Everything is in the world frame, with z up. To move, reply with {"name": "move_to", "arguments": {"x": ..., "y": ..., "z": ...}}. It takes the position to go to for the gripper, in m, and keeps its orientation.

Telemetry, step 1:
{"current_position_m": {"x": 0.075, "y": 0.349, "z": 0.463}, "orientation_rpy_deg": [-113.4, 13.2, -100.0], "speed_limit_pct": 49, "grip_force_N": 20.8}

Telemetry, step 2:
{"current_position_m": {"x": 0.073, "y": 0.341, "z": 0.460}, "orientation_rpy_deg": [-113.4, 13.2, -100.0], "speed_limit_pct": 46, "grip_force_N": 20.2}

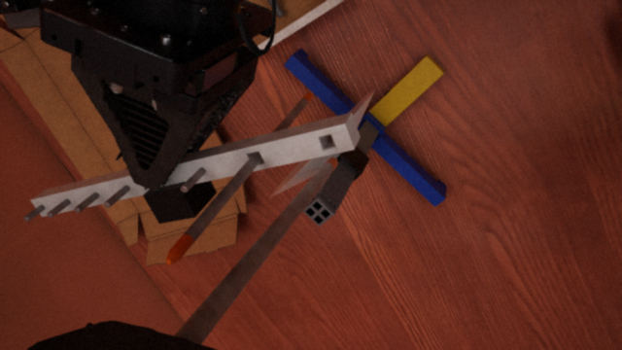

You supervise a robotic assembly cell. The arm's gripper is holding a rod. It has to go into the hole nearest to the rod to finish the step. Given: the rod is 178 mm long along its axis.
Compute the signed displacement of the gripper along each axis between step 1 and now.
{"x": -0.002, "y": -0.008, "z": -0.003}
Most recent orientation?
[-113.4, 13.2, -100.0]
